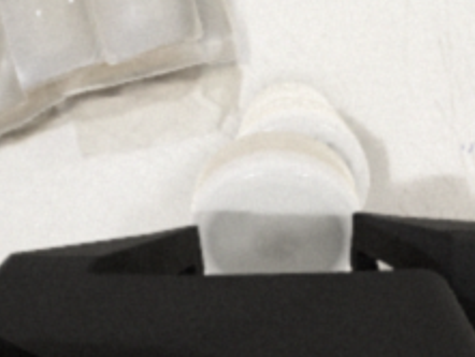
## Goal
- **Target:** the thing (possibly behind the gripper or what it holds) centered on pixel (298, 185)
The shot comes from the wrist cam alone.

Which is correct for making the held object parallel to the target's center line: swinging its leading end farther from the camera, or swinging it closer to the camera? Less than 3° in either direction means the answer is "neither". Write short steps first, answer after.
If it were straight, the held object would be seen about 19° from end-on
It's seen about 34° from end-on
Its back end leans 34 - 19 = 15° farther from the camera, so its leading end points closer to the camera
Final answer: farther
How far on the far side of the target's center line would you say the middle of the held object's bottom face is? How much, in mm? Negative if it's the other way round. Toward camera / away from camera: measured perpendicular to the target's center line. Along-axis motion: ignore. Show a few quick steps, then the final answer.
Leading end at (275, 203), target at (298, 185)
Gap along the axis ≈ 12.8 mm
Pushed straight on, it lands at (275, 191)
Its miss has a component of 4.0 px farther from the camera
Scale that way ≈ 2.69 px/mm
Offset = 4.0 / 2.69 = 1.5 mm
Final answer: 1.5
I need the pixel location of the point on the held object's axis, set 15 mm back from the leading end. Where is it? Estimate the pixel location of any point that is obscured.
(275, 231)
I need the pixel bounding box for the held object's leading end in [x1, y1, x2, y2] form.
[195, 130, 356, 264]
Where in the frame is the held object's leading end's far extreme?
(281, 264)
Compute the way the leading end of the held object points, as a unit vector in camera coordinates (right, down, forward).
[-0.03, -0.56, 0.83]
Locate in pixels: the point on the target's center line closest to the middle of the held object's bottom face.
(300, 197)
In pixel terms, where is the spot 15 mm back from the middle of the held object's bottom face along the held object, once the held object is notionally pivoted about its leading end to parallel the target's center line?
(275, 220)
